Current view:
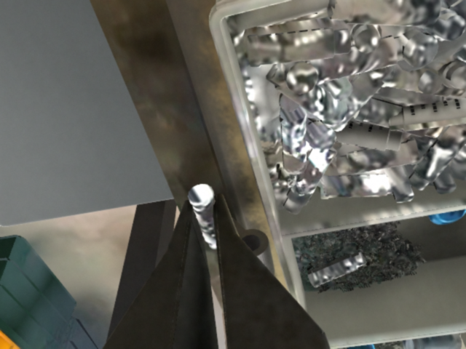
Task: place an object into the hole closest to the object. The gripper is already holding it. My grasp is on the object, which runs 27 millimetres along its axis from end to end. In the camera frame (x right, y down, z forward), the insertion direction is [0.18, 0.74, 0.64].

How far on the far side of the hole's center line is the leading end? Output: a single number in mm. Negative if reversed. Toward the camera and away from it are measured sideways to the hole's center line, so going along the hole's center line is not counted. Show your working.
Leading end at (217, 243), hole at (249, 243)
Gap along the axis ≈ 10.7 mm
Pushed straight in, it lands at (222, 260)
Its miss has a component of 9.7 px toward the camera
Scale that way ≈ 1.96 px/mm
Offset = 9.7 / 1.96 = 4.9 mm
Answer: -4.9
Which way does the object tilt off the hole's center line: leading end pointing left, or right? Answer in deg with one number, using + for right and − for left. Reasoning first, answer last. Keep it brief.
Leading end at (217, 243)
20 mm back along its center line: (204, 206)
If it were straight, that would be at (205, 206)
The difference has a component of 0.6 px left
At about 2.9 px/mm, that's 0.6 / 2.9 = 0.2 mm
Its tail end leans asin(0.2 / 20) = 1° that way, so its leading end points right
Answer: 1
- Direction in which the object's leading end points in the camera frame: [0.19, 0.74, 0.65]
